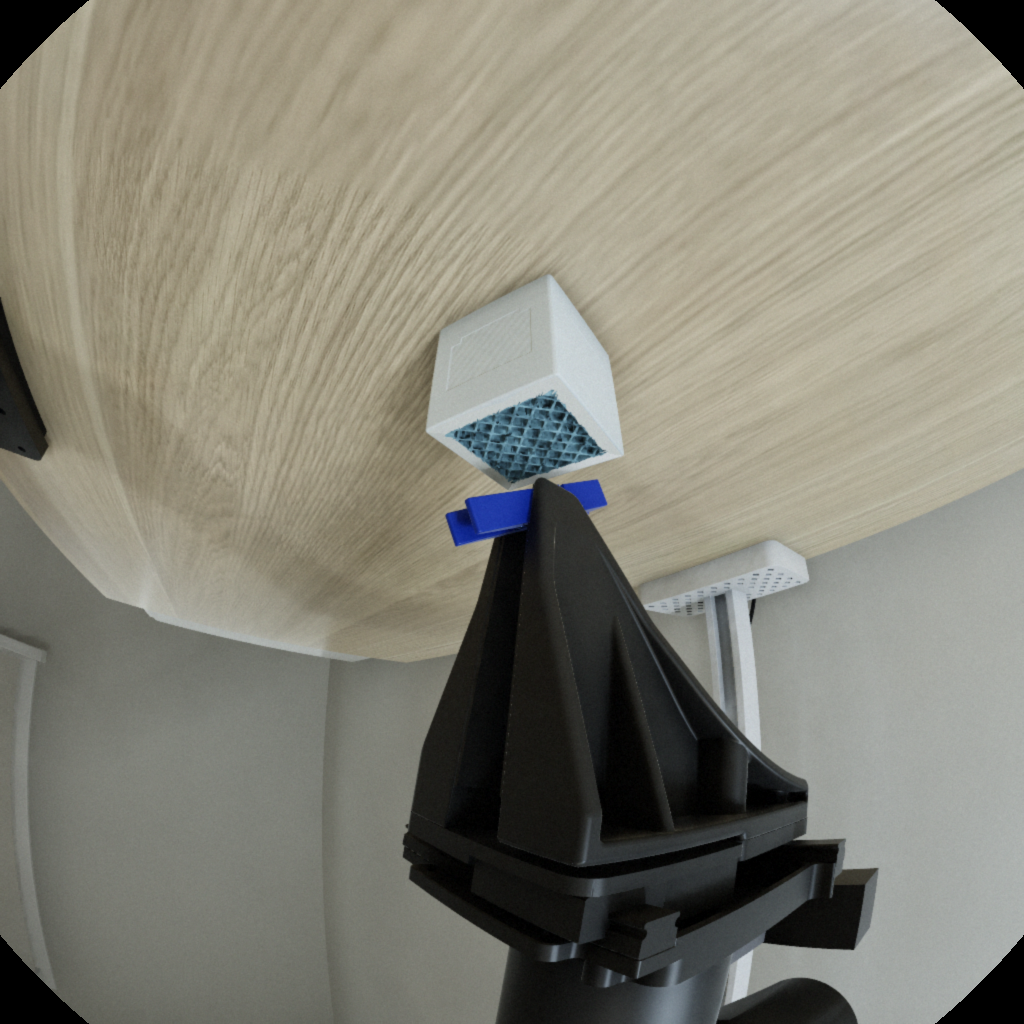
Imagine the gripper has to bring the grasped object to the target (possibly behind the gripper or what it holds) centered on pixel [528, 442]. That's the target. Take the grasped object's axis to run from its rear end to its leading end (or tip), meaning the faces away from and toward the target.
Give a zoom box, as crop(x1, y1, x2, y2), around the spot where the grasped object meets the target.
crop(360, 330, 690, 660)
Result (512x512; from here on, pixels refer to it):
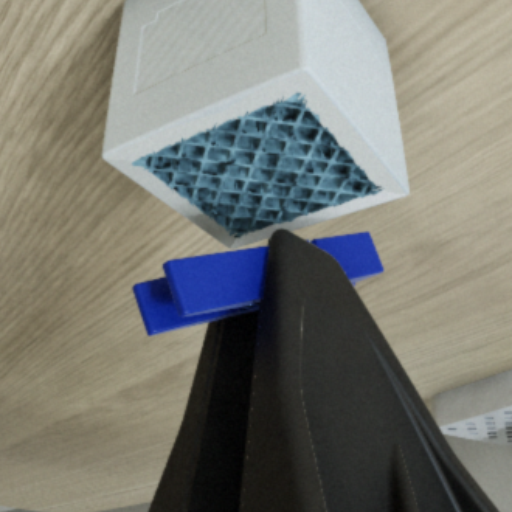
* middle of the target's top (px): (262, 175)
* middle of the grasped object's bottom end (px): (264, 252)
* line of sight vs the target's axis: 56°
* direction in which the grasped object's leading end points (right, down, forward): [-0.33, -0.93, 0.17]
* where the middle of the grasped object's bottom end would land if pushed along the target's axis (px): (263, 175)
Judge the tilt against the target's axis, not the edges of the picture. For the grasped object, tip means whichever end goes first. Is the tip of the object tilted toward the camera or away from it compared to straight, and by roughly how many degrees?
Toward the camera, 16°
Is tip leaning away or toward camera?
toward
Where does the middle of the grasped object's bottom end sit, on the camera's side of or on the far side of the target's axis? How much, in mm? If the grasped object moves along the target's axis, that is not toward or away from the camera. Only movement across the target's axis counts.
0.2 mm to the far side
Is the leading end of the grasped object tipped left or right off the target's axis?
left
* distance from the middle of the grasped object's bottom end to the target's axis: 0.3 mm
